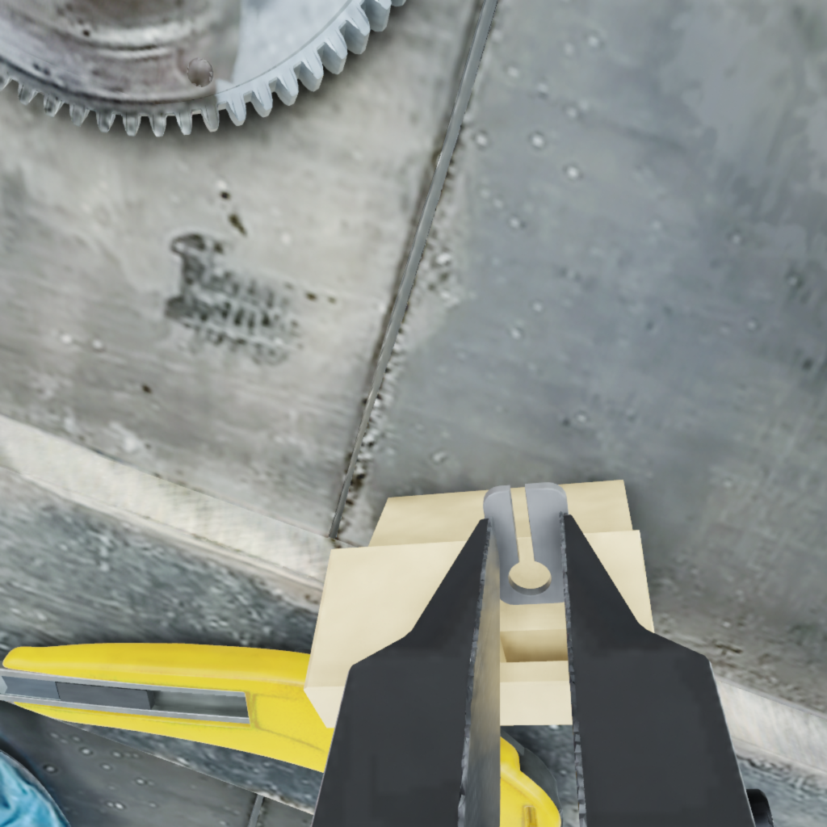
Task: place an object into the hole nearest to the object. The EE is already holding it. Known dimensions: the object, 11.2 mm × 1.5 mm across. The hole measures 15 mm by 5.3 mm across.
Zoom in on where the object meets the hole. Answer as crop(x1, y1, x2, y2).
crop(400, 440, 720, 760)
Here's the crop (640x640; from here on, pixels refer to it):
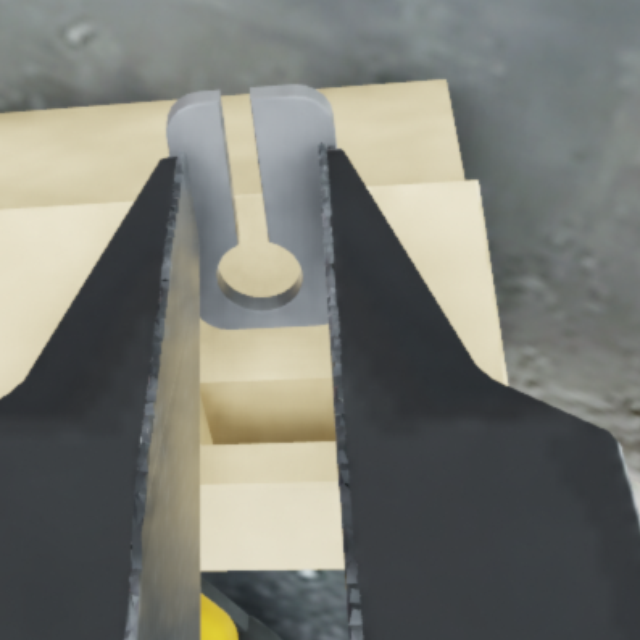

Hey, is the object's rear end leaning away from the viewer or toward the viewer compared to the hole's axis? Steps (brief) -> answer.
If it were straight, the object would be seen about 34° from end-on
It's seen about 51° from end-on
Its rear end leans 51 - 34 = 17° away from the viewer, so its leading end points toward the viewer
Final answer: Away

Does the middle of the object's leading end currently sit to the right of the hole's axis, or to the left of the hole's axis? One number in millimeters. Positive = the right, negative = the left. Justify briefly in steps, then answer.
Leading end at [274, 322], hole at [295, 410]
Gap along the axis ≈ 11.3 mm
Pushed straight in, it lands at [290, 406]
Its miss has a component of 3.9 px to the left
Scale that way ≈ 13.27 px/mm
Offset = 3.9 / 13.27 = 0.3 mm
Final answer: -0.3

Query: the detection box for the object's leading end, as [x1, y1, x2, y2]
[199, 312, 351, 333]

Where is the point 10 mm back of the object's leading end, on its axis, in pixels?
[259, 206]

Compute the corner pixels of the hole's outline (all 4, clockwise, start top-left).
[197, 382], [394, 375], [399, 439], [196, 445]

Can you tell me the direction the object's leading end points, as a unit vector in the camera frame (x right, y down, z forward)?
[0.17, 0.90, 0.41]

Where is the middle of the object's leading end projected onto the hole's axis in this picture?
[279, 326]

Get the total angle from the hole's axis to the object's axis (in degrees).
18
